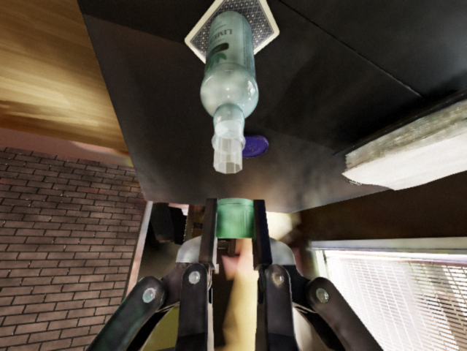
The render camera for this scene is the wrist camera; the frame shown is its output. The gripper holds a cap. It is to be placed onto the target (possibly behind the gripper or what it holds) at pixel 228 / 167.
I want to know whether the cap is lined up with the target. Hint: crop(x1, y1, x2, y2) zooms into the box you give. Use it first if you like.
crop(170, 140, 280, 250)
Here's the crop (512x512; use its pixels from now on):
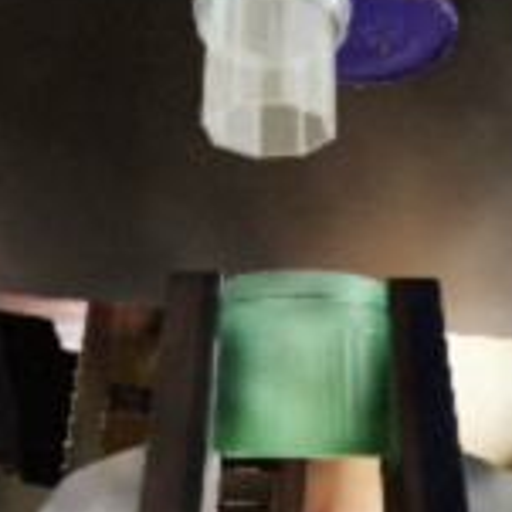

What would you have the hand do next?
Move the cap 5.0 mm left and 6.6 mm closer to the camera. Then guide it straight on.
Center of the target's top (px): (270, 130)
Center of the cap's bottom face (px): (302, 291)
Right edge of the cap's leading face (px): (386, 292)
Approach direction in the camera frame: [0.00, -0.92, 0.40]
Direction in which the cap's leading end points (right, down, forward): [0.01, -0.92, 0.39]

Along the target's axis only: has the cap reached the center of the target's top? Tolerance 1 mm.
No
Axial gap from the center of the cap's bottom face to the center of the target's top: 22.9 mm
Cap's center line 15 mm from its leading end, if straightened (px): (302, 397)
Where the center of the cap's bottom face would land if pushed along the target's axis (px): (302, 149)
